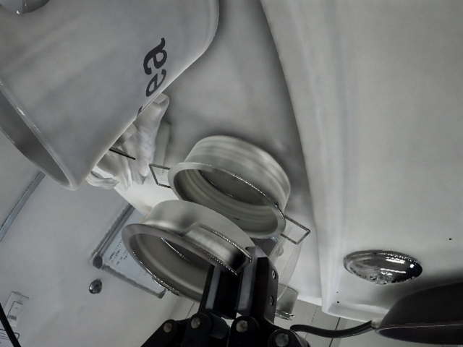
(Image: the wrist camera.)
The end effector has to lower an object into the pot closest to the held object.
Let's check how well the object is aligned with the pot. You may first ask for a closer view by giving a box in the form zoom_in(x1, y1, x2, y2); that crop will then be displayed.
zoom_in(120, 157, 310, 347)
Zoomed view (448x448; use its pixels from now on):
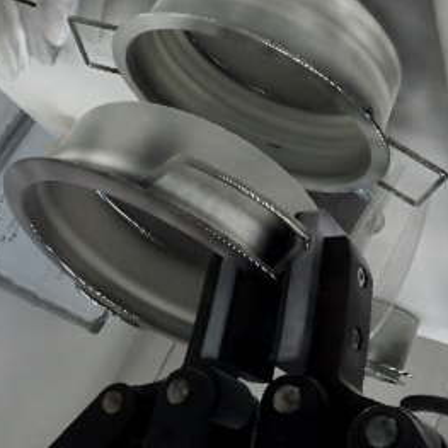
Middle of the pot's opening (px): (242, 119)
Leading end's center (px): (196, 201)
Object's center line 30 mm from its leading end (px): (149, 282)
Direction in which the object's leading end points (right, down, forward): [0.37, -0.60, 0.71]
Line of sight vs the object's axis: 62 degrees
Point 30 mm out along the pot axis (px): (200, 199)
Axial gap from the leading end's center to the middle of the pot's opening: 31 mm
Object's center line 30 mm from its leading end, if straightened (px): (150, 288)
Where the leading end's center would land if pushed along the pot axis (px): (240, 117)
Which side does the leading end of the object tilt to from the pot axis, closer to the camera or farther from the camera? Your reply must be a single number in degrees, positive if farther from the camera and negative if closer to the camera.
+15
